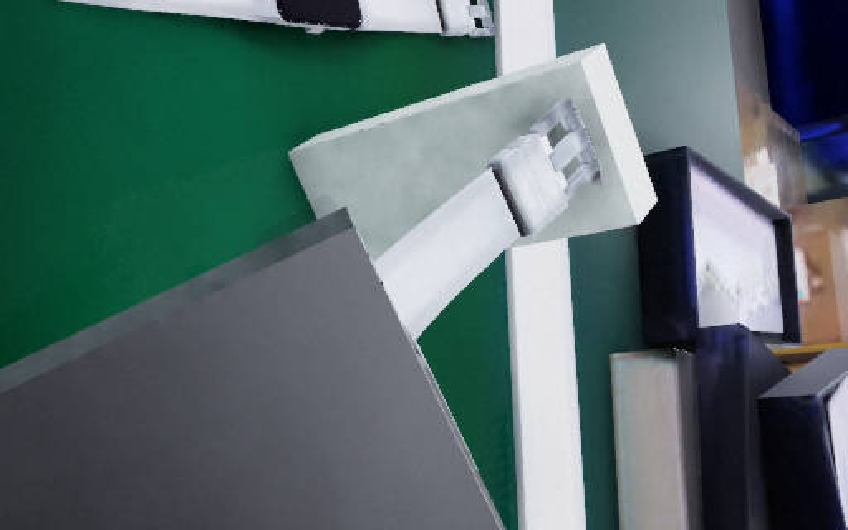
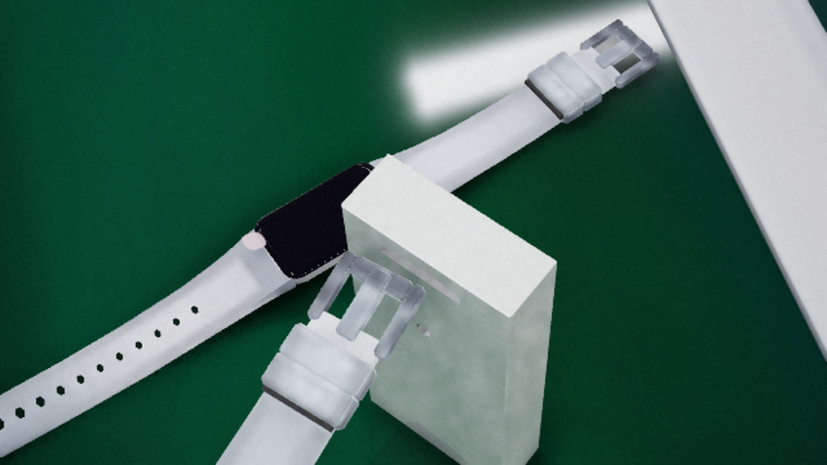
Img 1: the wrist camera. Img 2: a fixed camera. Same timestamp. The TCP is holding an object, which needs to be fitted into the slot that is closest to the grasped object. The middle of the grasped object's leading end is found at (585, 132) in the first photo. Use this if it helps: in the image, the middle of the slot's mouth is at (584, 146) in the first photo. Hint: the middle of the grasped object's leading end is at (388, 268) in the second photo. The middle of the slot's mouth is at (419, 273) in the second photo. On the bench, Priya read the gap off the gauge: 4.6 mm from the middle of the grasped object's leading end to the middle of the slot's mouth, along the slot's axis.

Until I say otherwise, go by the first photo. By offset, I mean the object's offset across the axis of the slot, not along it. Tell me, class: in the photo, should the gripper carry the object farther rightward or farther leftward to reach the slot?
It should carry it farther leftward.

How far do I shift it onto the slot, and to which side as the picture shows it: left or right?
1 mm to the left

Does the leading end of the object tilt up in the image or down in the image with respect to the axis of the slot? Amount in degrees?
Up, 9°

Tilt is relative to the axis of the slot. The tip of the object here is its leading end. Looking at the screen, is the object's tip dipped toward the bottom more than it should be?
No

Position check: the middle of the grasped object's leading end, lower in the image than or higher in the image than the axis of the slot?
Higher

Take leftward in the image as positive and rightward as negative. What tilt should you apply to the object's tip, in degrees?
9°

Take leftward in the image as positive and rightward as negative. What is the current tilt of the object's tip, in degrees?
-9°

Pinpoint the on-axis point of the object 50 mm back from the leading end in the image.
(471, 229)

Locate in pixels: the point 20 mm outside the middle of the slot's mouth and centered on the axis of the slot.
(555, 174)

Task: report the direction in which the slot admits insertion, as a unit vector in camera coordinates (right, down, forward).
[0.49, -0.44, 0.76]

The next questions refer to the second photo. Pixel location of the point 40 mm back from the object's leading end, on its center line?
(285, 423)

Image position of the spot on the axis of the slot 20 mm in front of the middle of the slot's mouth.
(362, 338)

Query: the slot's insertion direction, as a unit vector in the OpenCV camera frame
[0.62, -0.69, 0.38]

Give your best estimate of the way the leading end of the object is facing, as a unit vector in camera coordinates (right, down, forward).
[0.54, -0.81, 0.22]

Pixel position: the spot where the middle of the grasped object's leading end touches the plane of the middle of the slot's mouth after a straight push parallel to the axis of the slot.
(401, 253)

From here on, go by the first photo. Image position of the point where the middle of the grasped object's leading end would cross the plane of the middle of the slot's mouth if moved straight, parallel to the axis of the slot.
(591, 126)

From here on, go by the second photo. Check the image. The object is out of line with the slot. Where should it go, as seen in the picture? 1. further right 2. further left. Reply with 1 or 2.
1
